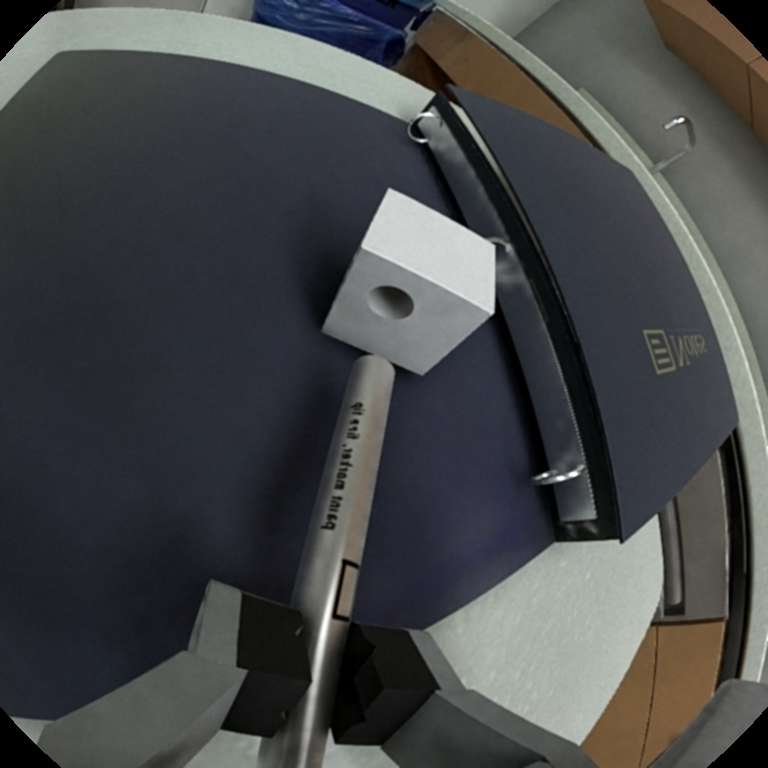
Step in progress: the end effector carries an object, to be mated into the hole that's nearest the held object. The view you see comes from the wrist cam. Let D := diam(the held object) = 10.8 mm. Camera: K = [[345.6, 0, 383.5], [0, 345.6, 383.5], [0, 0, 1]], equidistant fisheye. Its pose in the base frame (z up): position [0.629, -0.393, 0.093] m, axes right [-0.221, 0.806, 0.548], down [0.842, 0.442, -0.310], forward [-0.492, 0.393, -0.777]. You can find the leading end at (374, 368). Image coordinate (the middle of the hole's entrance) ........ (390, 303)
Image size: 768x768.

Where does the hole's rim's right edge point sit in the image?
(413, 310)

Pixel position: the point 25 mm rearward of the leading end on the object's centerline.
(355, 452)

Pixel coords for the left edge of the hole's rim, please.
(367, 296)

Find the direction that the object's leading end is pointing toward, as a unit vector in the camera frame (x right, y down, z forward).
[0.14, -0.73, 0.66]

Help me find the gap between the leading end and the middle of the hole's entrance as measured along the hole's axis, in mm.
16.2

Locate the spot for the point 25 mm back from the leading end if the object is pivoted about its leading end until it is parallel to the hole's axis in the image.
(348, 460)

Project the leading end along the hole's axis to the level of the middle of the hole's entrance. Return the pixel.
(387, 321)

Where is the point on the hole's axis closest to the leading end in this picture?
(376, 351)

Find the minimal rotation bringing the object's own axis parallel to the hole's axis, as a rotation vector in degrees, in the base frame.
[0, 12, 3]

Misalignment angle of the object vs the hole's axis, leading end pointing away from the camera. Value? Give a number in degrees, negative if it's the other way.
12

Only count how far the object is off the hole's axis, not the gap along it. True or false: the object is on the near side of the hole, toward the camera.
False

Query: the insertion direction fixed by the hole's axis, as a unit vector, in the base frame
[-1.00, 0.00, 0.00]

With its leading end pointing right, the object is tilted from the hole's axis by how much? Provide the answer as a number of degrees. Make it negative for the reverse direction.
-2

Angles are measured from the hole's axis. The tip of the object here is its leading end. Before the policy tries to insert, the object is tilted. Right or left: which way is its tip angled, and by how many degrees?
Left, 2 degrees

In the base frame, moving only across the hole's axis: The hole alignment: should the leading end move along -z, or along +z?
+z
